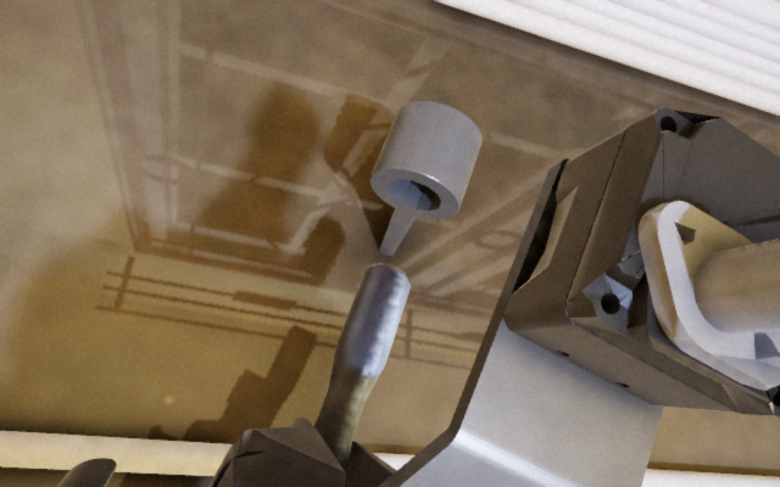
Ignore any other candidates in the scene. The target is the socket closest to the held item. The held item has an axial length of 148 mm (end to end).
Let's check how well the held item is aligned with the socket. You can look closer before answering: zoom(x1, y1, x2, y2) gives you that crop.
zoom(180, 107, 560, 487)
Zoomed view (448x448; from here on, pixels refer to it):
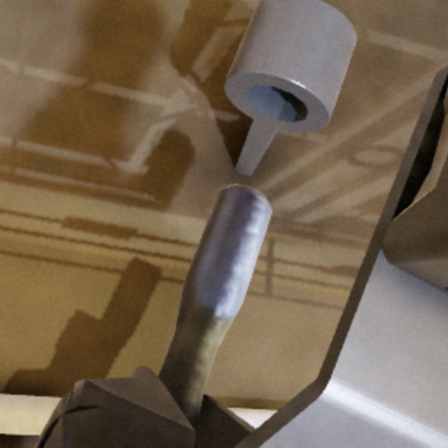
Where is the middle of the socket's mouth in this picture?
(276, 104)
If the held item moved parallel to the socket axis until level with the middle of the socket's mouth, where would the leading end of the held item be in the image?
(282, 101)
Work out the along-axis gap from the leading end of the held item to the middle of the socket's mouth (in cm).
3.3
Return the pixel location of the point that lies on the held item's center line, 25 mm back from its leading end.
(220, 272)
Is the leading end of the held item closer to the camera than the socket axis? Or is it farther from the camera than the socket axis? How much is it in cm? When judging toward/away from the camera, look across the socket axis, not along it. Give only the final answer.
0.3 cm closer
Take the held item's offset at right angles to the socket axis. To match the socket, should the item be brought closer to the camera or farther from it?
Farther
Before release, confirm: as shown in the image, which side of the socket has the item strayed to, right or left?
Right
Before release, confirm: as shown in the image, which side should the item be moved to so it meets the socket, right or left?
Left
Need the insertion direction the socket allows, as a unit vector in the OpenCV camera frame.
[0.33, -0.87, 0.37]
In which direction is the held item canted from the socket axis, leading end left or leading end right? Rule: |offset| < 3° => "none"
none
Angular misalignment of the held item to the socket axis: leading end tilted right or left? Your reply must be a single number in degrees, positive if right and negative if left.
-1
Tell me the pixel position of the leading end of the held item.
(246, 197)
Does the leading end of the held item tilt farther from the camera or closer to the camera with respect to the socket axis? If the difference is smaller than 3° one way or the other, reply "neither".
Farther
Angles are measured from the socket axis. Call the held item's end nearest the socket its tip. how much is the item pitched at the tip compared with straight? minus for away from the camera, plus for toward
-12°
